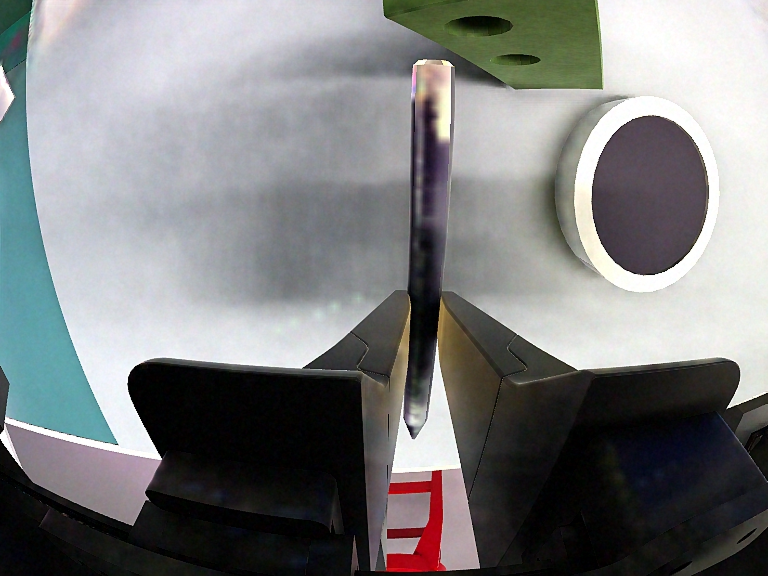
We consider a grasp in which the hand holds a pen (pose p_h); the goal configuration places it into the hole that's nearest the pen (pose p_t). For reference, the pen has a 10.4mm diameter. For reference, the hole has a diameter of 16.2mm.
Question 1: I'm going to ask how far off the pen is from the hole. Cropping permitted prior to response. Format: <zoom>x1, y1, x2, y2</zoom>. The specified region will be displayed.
<zoom>270, 0, 560, 290</zoom>
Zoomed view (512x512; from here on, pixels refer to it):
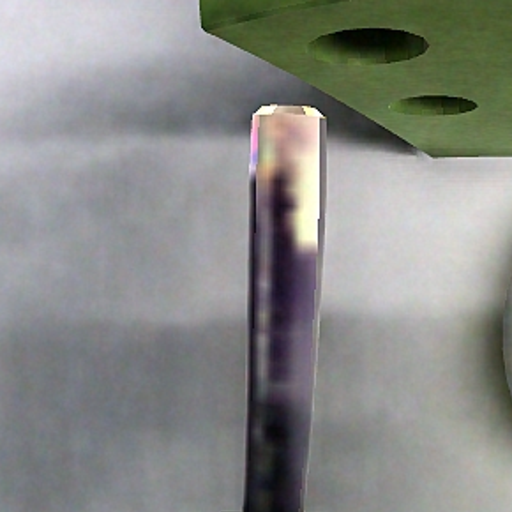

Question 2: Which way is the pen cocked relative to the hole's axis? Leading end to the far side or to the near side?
Near side

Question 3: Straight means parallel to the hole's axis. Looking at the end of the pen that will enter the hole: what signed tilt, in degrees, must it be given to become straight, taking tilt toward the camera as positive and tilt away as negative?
-7°

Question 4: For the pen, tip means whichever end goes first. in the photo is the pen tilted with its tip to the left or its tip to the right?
right

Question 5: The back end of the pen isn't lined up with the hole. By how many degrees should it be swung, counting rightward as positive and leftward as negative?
+6°

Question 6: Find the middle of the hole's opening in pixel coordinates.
(367, 47)

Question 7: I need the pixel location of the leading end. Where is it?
(289, 108)

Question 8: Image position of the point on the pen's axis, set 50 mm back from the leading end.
(276, 459)

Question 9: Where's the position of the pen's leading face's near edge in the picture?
(286, 104)

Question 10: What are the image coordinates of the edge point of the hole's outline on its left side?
(305, 50)

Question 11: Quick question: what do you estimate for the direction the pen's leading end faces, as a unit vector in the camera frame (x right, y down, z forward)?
[0.00, -0.88, -0.47]

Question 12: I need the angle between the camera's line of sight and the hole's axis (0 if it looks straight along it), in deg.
71 degrees

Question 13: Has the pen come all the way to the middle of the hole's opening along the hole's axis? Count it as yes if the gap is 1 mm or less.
No

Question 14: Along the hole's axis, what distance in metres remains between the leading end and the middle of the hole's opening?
0.0084 m

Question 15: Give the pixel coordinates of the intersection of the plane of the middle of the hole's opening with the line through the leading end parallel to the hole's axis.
(284, 50)

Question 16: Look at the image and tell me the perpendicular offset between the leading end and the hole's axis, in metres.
0.0108 m
